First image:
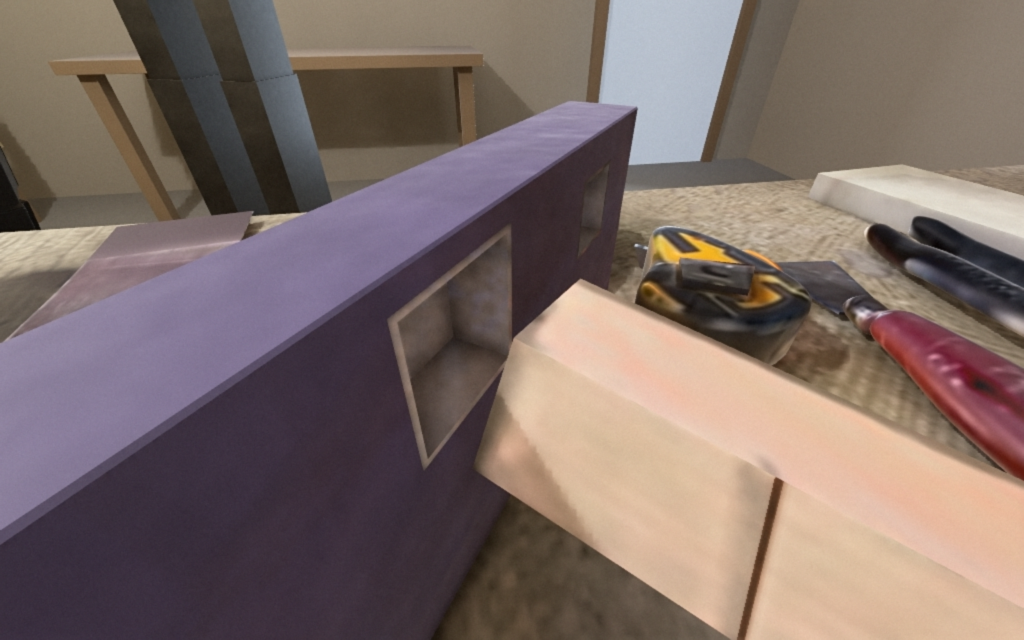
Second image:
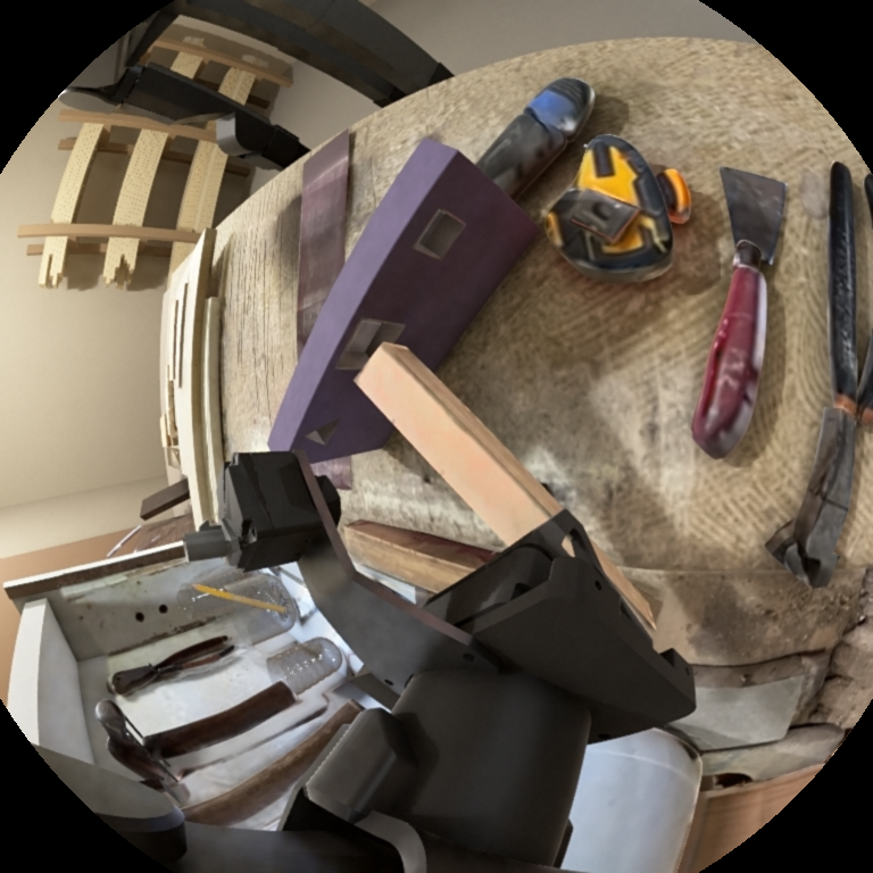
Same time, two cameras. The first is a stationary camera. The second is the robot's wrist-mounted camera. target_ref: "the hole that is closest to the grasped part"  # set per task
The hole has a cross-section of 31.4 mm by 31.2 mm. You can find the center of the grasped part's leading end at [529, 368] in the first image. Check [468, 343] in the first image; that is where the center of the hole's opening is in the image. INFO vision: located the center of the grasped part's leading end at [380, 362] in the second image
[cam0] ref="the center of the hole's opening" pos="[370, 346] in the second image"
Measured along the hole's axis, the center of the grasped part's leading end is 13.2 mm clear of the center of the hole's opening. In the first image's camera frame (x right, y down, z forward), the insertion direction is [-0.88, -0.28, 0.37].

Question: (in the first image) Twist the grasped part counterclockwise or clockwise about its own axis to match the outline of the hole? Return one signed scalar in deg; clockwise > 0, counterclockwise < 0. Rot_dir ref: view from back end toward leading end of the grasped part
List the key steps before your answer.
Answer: Across its leading end, its midline runs from [510, 421] to [552, 303]
Matched to the hole, that would run from [516, 413] to [545, 310]
So it's rolled about 11° clockwise
=> -11

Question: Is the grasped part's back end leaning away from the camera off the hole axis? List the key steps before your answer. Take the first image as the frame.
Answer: If it were straight, the grasped part would be seen about 73° from end-on
It's seen about 79° from end-on
Its back end leans 79 - 73 = 6° away from the camera, so its leading end points towards the camera
=> yes

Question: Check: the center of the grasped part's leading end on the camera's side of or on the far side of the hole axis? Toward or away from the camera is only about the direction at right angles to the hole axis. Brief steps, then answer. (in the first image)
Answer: The first image: leading end at [529, 368], hole at [468, 343]
The second image: leading end at [380, 362], hole at [370, 346]
Let g be the gap along the axis, d the offset away from the first image's camera, and s the offset downward in the first image
s ≈ 0.4 mm
In the first image it looks 11.0 mm out along the axis: 0.89 g + 0.45 d = 11.0
In the second image it looks -1.8 mm across the axis (right is positive): 0.96 d - 0.27 s = -1.8
Solving: g = 13.3 mm, d = -1.8 mm
=> camera's side

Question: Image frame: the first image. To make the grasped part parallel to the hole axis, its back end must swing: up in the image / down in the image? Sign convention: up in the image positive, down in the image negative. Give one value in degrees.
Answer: 9

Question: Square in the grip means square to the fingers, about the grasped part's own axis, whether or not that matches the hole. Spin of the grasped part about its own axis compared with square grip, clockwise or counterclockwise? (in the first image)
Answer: clockwise
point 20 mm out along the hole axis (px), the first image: [569, 380]
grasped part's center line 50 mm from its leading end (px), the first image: [853, 545]
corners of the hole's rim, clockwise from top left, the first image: [397, 322], [507, 232], [508, 356], [427, 459]
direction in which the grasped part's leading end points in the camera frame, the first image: [-0.85, -0.44, 0.28]
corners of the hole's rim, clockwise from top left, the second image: [362, 320], [403, 326], [377, 367], [337, 367]
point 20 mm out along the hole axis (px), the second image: [390, 368]
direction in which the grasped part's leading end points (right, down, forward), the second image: [-0.68, -0.72, 0.16]
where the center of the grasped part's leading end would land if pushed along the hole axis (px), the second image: [368, 348]
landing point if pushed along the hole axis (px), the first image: [463, 344]
